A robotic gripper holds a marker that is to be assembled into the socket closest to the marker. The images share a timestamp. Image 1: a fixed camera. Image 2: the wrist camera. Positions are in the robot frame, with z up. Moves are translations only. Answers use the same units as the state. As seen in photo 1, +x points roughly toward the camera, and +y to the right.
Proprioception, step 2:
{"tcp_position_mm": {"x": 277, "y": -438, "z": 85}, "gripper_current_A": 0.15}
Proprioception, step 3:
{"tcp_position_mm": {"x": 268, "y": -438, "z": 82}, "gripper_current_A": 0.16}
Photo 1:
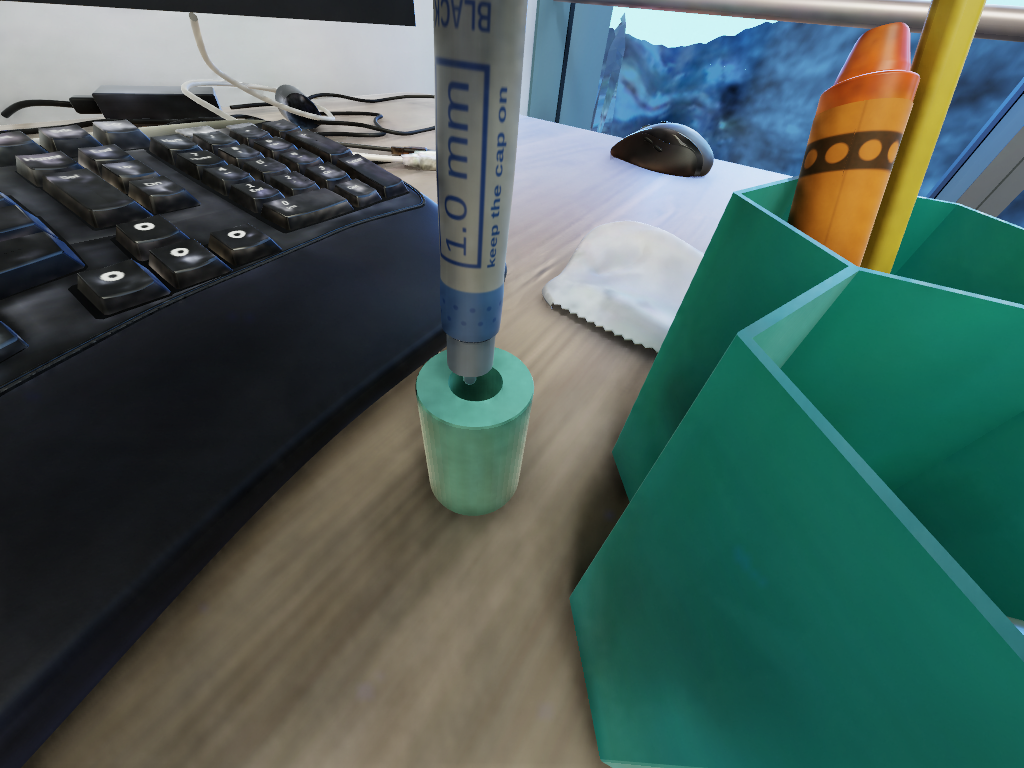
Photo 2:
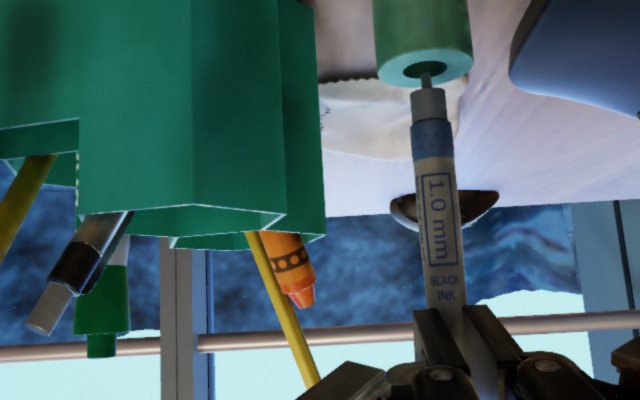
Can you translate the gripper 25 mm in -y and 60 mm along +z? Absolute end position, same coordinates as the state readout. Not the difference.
{"x": 268, "y": -463, "z": 142}

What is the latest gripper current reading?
0.16 A
